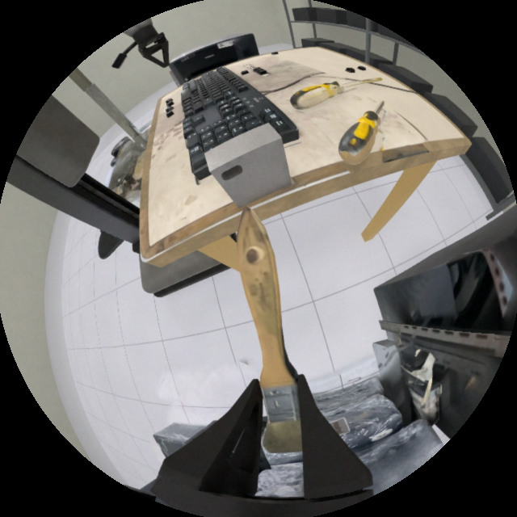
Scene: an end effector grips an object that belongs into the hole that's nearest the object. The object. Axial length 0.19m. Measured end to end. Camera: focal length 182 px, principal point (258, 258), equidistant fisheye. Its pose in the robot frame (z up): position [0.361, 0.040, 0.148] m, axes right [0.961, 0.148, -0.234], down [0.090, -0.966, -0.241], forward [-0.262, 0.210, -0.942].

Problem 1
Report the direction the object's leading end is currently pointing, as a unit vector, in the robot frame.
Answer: [-0.31, 0.95, 0.11]

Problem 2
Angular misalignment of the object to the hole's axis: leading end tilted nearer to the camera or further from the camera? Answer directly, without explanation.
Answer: nearer

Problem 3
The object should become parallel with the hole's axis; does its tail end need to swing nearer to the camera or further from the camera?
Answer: nearer

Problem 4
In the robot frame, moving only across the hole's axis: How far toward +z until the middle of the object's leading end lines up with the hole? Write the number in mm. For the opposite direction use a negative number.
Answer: 0.4

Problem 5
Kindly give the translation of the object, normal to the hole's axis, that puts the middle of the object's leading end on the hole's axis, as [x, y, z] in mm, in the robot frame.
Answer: [-0.3, -0.1, 0.4]

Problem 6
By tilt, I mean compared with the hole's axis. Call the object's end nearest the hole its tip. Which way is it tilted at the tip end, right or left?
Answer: right
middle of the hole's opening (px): (232, 173)
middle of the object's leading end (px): (246, 207)
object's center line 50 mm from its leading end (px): (261, 284)
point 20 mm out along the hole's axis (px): (239, 191)
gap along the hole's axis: 34.7 mm
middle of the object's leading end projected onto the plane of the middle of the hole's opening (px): (232, 173)
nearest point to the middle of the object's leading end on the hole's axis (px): (246, 207)
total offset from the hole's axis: 0.5 mm
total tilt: 13 deg
